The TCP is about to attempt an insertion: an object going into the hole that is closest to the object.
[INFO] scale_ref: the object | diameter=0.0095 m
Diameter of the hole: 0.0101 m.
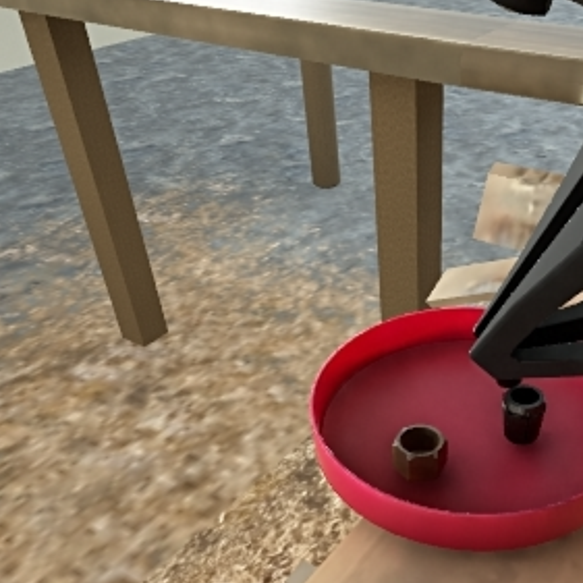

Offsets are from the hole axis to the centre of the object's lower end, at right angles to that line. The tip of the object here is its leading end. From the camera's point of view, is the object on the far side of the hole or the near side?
The far side
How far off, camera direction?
6 mm too far from the camera.
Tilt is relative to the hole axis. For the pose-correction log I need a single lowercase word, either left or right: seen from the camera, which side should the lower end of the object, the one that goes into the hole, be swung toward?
left
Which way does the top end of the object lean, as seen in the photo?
Left
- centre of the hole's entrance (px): x=524, y=395
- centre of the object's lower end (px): x=509, y=379
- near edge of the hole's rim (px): x=524, y=404
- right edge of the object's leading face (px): x=522, y=378
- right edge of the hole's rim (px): x=539, y=397
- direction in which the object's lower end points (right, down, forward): [0.24, 0.65, 0.72]
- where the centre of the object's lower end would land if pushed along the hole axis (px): x=509, y=384
